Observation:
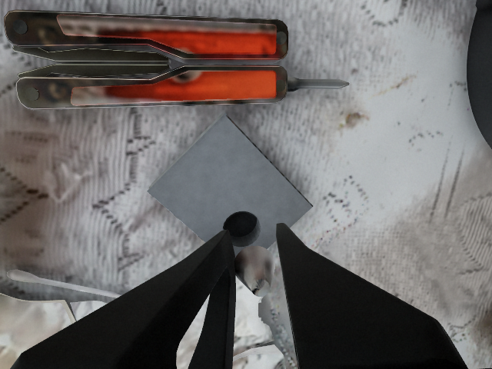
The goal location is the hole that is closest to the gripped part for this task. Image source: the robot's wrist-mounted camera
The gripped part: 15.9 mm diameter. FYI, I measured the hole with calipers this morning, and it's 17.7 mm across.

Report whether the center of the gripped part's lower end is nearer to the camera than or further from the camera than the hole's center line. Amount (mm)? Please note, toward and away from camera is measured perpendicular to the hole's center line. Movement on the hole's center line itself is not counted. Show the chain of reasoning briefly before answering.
Leading end at [254, 265], hole at [241, 229]
Gap along the axis ≈ 27.9 mm
Pushed straight in, it lands at [245, 235]
Its miss has a component of 6.9 px further from the camera
Scale that way ≈ 1.98 px/mm
Offset = 6.9 / 1.98 = 3.5 mm
Final answer: 3.5 mm further
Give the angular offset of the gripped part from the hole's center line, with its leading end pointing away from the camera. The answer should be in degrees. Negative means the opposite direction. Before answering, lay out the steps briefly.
If it were straight, the gripped part would be seen about 31° from end-on
It's seen about 24° from end-on
Its tail end leans 31 - 24 = 7° nearer to the camera, so its leading end points further from the camera
Final answer: 7
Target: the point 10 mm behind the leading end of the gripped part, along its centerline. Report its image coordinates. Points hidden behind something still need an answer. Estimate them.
[257, 277]
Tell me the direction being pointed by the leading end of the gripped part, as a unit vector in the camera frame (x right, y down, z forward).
[-0.10, -0.15, 0.98]
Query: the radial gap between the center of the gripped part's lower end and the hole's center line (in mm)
3.5
